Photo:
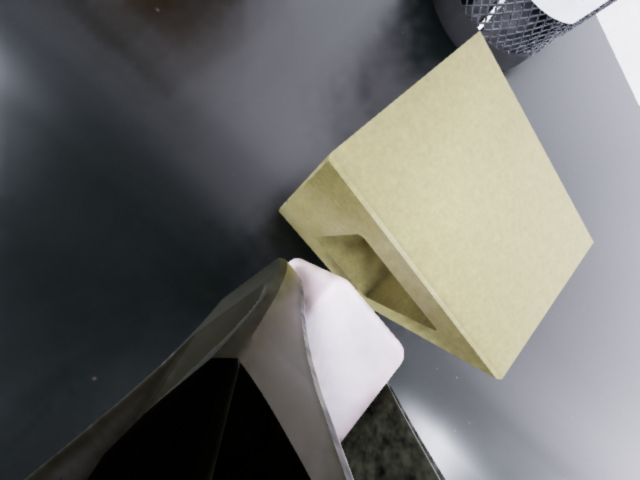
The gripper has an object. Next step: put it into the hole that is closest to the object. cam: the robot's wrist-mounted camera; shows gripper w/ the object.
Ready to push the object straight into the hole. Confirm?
Not yet. Turn the object 6.0° counterclockwise, as seen from its rear end. Then slide it straight in.
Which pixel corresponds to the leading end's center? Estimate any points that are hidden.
(344, 295)
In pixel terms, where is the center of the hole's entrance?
(363, 274)
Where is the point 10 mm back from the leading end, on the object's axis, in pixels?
(318, 323)
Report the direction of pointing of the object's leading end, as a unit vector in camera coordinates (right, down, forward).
[0.70, -0.67, 0.24]
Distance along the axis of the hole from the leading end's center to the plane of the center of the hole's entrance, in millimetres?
7.7 mm
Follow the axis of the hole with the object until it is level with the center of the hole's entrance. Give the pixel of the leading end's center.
(363, 275)
